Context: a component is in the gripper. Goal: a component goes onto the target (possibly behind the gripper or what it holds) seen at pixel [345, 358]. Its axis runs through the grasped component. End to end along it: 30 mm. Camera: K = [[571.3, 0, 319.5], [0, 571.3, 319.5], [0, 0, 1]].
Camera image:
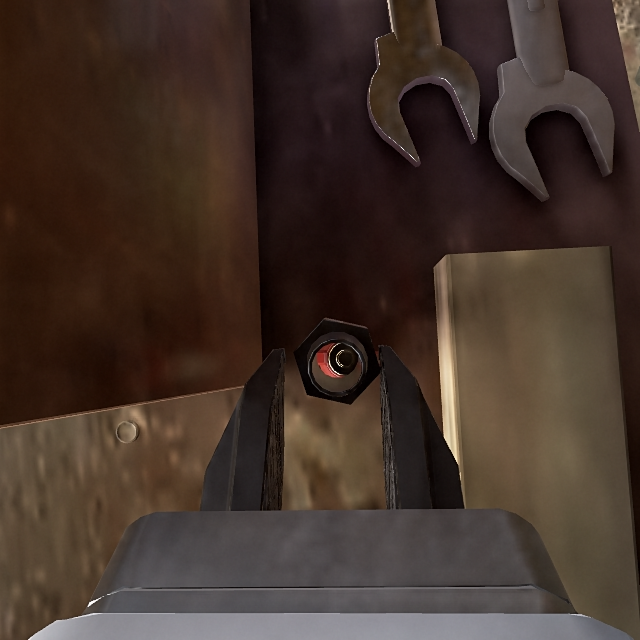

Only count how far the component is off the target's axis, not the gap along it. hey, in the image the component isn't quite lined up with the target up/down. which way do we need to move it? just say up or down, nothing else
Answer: down
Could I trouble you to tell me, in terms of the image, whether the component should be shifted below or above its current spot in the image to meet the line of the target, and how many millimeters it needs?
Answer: Below, 0.6 mm
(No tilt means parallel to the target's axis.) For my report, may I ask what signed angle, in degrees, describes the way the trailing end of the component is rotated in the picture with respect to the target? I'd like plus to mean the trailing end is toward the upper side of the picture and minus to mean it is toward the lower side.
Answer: -5°
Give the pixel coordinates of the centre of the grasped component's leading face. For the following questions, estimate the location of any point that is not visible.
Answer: [337, 356]
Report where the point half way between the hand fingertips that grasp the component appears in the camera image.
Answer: [336, 342]
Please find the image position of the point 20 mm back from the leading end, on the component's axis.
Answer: [337, 363]
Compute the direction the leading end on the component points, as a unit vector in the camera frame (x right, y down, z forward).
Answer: [0.04, -0.03, 1.00]
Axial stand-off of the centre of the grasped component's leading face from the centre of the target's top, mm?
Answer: Hard to tell from nearly end-on: probably 0 to 15 mm. A side view would settle it.
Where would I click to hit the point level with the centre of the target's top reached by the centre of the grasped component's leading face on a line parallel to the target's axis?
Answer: [337, 356]
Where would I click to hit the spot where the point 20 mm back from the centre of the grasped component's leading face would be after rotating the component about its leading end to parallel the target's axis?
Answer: [336, 357]
